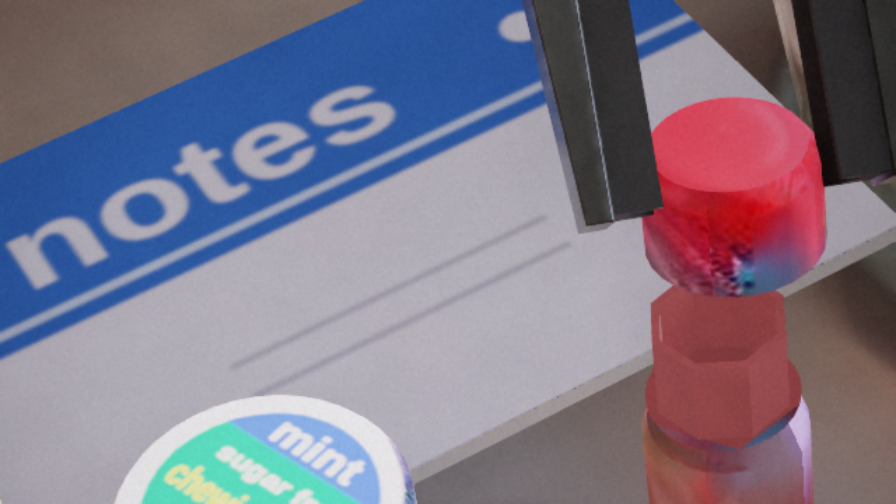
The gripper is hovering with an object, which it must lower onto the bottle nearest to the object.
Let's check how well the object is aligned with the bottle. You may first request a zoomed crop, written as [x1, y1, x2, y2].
[446, 54, 896, 504]
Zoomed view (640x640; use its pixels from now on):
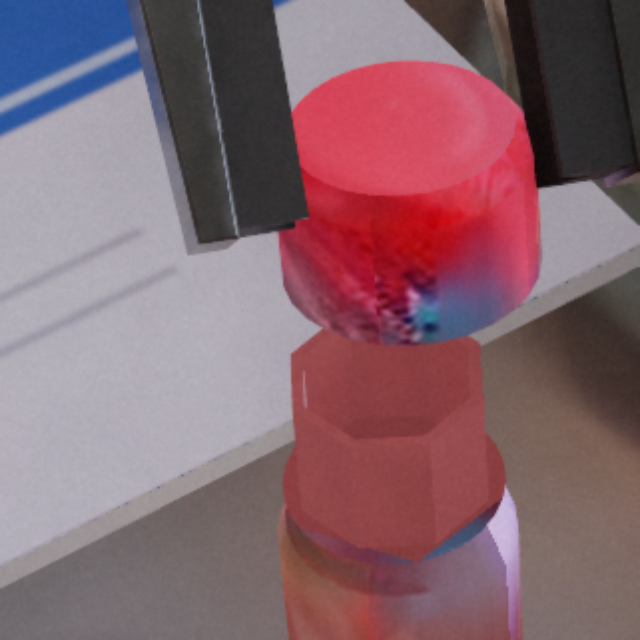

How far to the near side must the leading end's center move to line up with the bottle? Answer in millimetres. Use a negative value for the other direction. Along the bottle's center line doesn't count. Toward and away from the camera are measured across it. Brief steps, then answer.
Leading end at (411, 266), bottle at (386, 376)
Gap along the axis ≈ 21.0 mm
Pushed straight on, it lands at (419, 395)
Its miss has a component of 21.0 px to the near side
Scale that way ≈ 6.27 px/mm
Offset = 21.0 / 6.27 = 3.3 mm
Final answer: -3.3

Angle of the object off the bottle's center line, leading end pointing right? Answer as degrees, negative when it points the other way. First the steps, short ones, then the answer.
Leading end at (411, 266)
20 mm back along its center line: (400, 122)
If it were straight, that would be at (402, 136)
The difference has a component of 1.7 px left
At about 9.27 px/mm, that's 1.7 / 9.27 = 0.2 mm
Its tail end leans asin(0.2 / 20) = 1° that way, so its leading end points right
Final answer: 1

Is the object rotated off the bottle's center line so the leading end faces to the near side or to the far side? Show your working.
If it were straight, the object would be seen about 45° from end-on
It's seen about 52° from end-on
Its tail end leans 52 - 45 = 7° to the far side, so its leading end points to the near side
Final answer: Near side

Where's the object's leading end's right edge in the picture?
(541, 257)

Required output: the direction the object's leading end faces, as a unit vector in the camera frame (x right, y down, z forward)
[0.12, 0.78, 0.61]

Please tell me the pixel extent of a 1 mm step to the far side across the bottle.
6.2

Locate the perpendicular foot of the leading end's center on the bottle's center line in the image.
(376, 248)
